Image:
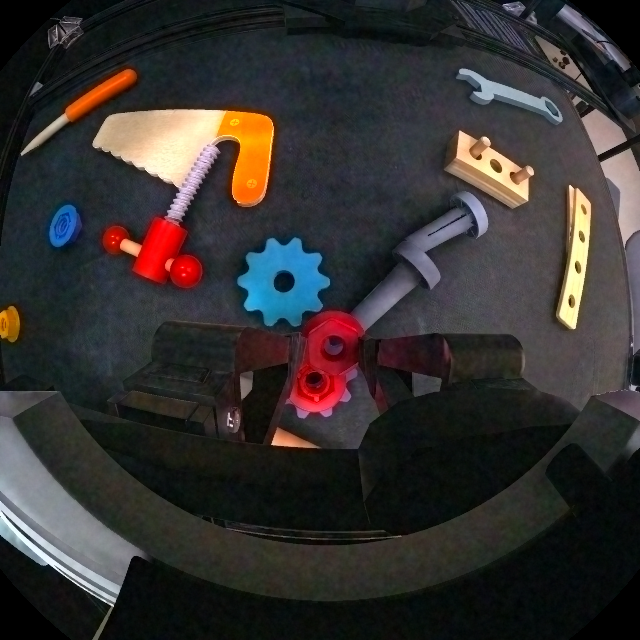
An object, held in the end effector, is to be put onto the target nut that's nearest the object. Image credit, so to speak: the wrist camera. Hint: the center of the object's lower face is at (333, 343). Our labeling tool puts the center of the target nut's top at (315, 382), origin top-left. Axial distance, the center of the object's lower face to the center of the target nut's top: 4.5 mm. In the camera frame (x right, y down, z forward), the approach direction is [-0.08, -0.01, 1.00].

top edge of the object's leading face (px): (333, 310)
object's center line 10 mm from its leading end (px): (333, 347)
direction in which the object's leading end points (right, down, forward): [0.04, -0.10, 0.99]
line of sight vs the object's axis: 11°
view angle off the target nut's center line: 14°
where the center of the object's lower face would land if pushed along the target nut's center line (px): (332, 342)
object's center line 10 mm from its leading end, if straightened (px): (335, 345)
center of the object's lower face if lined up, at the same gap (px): (315, 384)
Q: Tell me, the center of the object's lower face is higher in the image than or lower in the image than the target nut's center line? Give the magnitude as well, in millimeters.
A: higher, 21.7 mm
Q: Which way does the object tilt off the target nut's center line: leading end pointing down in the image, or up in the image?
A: up
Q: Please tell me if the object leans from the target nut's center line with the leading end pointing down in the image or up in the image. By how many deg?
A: up, 5°
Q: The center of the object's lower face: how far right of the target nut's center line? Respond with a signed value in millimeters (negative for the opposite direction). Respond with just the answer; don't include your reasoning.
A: 9.2
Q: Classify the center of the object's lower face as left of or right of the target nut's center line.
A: right
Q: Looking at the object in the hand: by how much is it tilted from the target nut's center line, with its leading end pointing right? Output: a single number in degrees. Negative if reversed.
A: 6
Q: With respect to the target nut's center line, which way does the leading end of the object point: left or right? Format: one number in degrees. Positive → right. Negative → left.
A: 6
